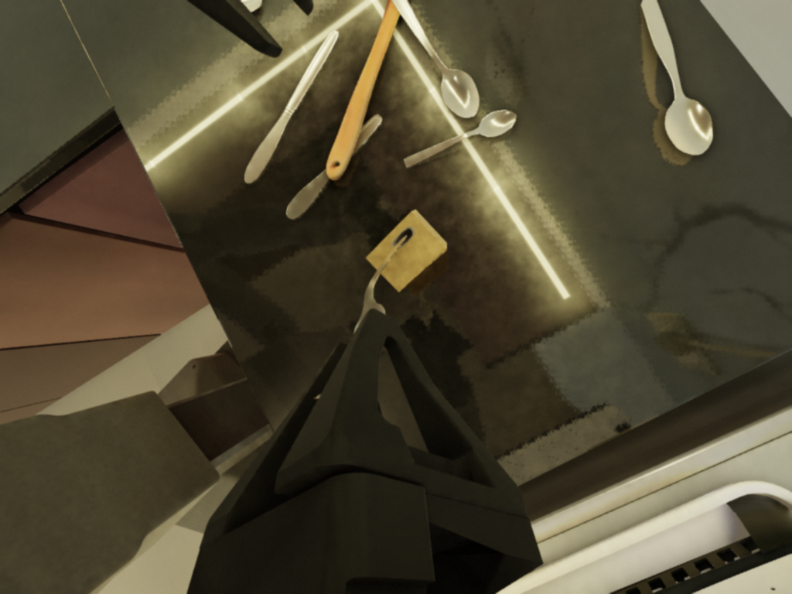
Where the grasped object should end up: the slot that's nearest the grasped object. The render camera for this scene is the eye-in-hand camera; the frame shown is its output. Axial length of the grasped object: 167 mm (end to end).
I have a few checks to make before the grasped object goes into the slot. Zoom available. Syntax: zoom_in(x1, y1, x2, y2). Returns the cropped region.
zoom_in(350, 200, 450, 300)
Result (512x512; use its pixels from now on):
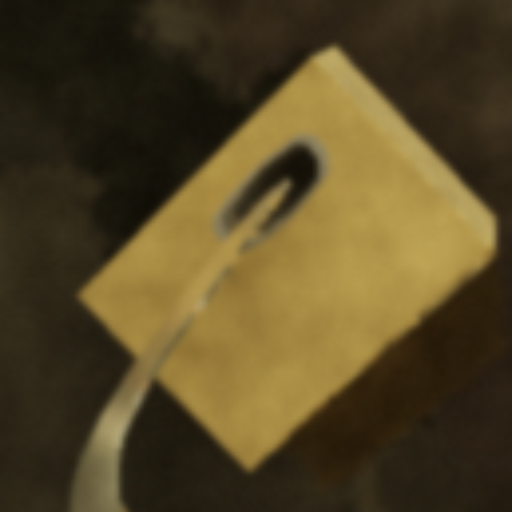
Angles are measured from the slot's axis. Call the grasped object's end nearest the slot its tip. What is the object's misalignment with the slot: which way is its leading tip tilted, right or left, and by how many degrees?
Right, 2 degrees
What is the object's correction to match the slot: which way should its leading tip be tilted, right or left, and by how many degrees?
Left, 2 degrees
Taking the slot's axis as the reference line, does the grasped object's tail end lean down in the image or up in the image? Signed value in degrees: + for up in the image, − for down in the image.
-9
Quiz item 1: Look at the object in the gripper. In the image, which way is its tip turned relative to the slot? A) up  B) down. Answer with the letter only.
A
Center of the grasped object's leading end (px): [269, 197]
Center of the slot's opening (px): [271, 194]
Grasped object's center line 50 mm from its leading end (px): [205, 310]
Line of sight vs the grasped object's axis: 19°
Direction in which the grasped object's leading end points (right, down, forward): [0.18, -0.45, 0.87]
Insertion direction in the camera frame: [0.16, -0.30, 0.94]
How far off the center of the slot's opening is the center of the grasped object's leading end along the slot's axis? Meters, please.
Can't tell exactly from nearly end-on: about 0.0000 to 0.0230 m. A side view would help.
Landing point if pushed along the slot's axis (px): [271, 196]
